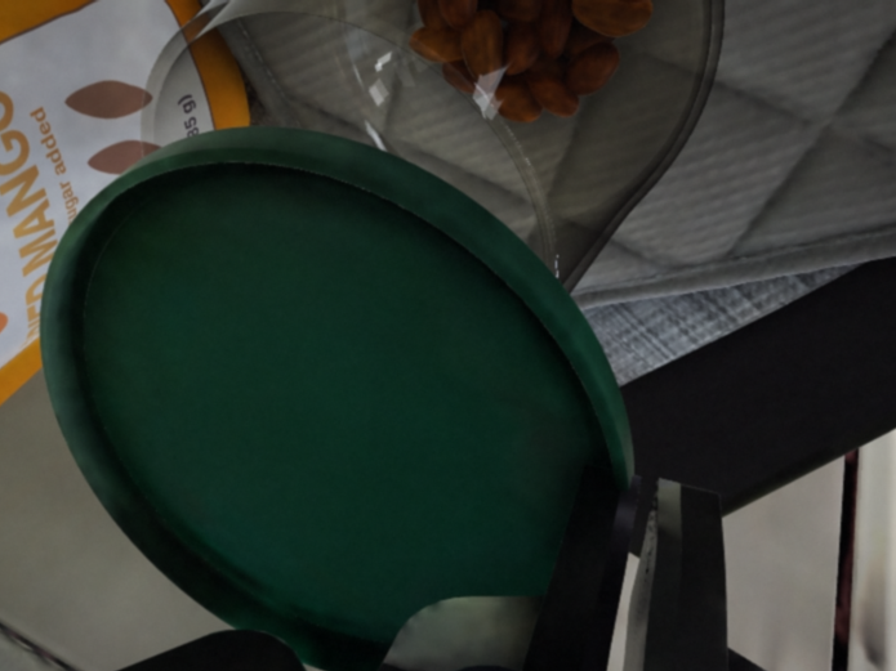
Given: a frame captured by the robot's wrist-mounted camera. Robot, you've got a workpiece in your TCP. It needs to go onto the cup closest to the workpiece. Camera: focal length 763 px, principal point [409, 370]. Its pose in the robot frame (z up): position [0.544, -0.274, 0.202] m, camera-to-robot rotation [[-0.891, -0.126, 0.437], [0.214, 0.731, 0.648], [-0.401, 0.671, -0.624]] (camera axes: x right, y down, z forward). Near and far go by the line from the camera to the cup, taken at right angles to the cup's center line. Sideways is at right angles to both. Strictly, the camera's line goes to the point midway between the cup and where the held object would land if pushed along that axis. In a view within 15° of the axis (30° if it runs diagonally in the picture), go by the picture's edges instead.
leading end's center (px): [320, 441]
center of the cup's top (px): [334, 236]
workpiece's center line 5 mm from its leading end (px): [305, 462]
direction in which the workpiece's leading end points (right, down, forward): [0.35, -0.52, 0.78]
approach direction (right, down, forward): [0.40, -0.67, 0.62]
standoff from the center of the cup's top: 2.4 cm
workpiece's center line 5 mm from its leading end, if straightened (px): [304, 466]
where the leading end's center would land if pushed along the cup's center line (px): [388, 338]

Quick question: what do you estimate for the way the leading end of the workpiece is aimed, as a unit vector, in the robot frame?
[0.09, 0.20, -0.98]

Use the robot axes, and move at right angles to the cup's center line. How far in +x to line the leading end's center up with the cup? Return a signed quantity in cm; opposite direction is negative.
0.4

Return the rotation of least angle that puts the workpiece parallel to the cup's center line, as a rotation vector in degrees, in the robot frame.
[-12, 5, 0]

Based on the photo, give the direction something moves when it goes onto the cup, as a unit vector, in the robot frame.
[0.00, 0.00, -1.00]

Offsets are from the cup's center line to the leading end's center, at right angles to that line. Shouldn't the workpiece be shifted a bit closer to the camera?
Yes

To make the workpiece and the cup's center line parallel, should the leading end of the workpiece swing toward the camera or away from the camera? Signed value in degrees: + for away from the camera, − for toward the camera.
-12

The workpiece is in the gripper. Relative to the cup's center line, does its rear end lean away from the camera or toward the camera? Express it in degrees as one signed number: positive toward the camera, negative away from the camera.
12
